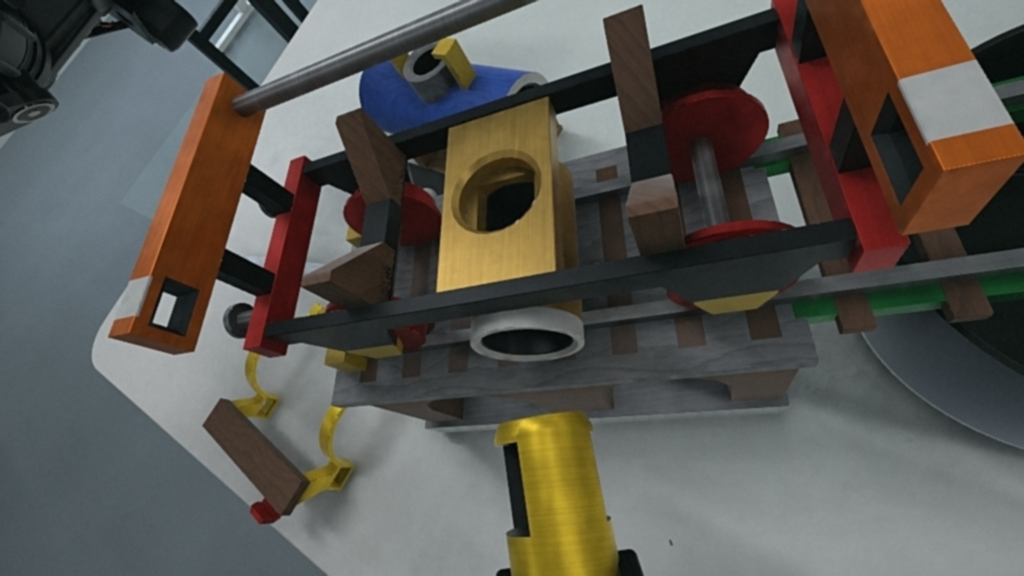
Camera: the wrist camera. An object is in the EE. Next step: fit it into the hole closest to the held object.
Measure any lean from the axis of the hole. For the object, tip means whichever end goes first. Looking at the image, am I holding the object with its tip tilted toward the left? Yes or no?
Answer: Yes
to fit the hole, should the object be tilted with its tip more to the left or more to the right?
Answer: right
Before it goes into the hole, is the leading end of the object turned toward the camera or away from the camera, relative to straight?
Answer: toward
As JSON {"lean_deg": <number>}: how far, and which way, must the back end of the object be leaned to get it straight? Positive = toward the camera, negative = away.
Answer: {"lean_deg": 4}
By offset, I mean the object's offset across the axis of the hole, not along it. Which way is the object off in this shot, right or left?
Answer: It's off to the right.
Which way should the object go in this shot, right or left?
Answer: It should go left.
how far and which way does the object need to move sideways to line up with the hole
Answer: 4.2 mm left
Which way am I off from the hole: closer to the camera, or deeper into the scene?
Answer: Closer to the camera.
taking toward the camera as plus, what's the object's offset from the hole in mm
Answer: +5.4 mm
